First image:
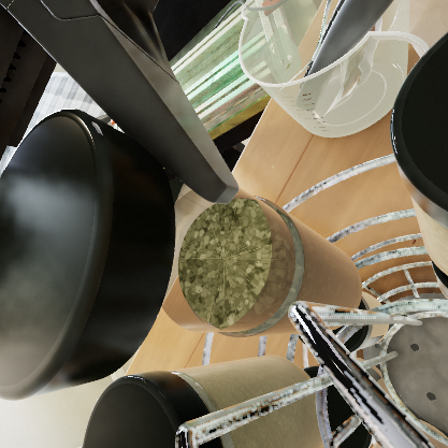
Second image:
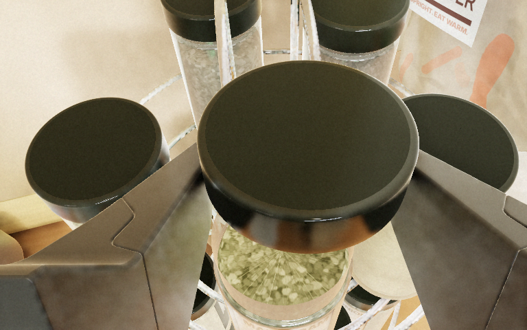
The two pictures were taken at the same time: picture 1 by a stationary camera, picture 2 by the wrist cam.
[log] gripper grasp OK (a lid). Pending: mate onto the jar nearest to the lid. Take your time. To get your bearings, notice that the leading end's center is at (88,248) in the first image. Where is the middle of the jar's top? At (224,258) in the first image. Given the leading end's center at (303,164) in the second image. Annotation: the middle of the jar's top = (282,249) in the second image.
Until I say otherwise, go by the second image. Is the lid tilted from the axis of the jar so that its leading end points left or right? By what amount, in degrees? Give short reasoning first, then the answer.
Leading end at (303,164)
10 mm back along its center line: (305,133)
If it were straight, that would be at (305,136)
The difference has a component of 0.5 px right
At about 4.89 px/mm, that's 0.5 / 4.89 = 0.1 mm
Its rear end leans asin(0.1 / 10) = 1° that way, so its leading end points left
Answer: 1 degree left
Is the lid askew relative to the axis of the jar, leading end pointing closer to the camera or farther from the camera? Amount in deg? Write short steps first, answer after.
If it were straight, the lid would be seen about 35° from end-on
It's seen about 40° from end-on
Its rear end leans 40 - 35 = 5° farther from the camera, so its leading end points closer to the camera
Answer: 5 degrees closer
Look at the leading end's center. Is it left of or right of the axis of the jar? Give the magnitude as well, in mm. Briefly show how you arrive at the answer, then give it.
Leading end at (303,164), jar at (282,249)
Gap along the axis ≈ 41.8 mm
Pushed straight on, it lands at (299,242)
Its miss has a component of 17.1 px right
Scale that way ≈ 3.31 px/mm
Offset = 17.1 / 3.31 = 5.2 mm
Answer: 5.2 mm right
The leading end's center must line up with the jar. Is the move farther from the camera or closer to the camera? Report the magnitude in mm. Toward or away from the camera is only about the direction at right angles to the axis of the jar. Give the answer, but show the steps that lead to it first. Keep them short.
The second image: leading end at (303,164), jar at (282,249)
The first image: leading end at (88,248), jar at (224,258)
Let g be the gap along the axis, d the offset away from the second image's camera, and s the offset to the right in the second image
s ≈ 5.2 mm
In the second image it looks 18.5 mm out along the axis: 0.4 g + 0.92 d - 0.05 s = 18.5
In the first image it looks 25.2 mm out along the axis: 0.58 g - 0.68 d + 0.45 s = 25.2
Solving: g = 41.9 mm, d = 2.2 mm
Answer: 2.2 mm closer
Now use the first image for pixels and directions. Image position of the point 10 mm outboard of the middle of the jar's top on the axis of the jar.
(203,252)
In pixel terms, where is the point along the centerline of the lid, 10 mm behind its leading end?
(34,240)
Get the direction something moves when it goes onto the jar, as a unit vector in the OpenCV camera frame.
[0.65, 0.28, 0.70]
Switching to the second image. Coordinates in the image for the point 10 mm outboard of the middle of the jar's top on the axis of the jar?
(282,234)
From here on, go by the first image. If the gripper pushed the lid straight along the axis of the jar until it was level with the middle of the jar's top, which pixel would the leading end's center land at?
(216,276)
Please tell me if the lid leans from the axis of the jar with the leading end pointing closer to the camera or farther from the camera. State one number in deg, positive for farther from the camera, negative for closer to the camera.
4
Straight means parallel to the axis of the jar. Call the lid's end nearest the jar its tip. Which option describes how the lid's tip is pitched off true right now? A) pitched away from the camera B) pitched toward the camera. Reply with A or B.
A
